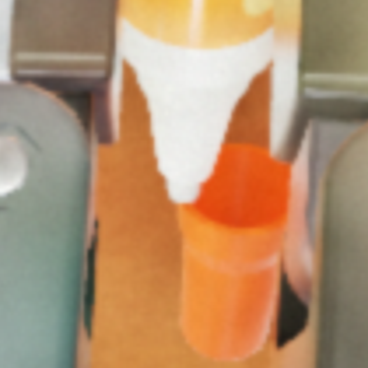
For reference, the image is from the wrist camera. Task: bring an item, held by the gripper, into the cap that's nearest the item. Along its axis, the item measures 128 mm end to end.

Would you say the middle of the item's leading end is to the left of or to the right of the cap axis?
Left
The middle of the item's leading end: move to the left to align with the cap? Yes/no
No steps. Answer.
No
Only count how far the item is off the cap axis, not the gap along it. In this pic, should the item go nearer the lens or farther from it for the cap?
Farther
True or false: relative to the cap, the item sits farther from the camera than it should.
False
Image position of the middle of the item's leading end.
(183, 195)
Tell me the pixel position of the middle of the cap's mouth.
(239, 187)
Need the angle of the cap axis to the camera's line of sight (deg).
43°
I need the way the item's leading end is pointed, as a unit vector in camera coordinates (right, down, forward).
[0.03, 0.70, 0.71]
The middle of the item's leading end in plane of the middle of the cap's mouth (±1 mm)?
No
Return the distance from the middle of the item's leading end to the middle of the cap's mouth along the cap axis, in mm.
4.1 mm
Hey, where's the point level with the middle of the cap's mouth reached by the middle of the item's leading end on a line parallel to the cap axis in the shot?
(181, 219)
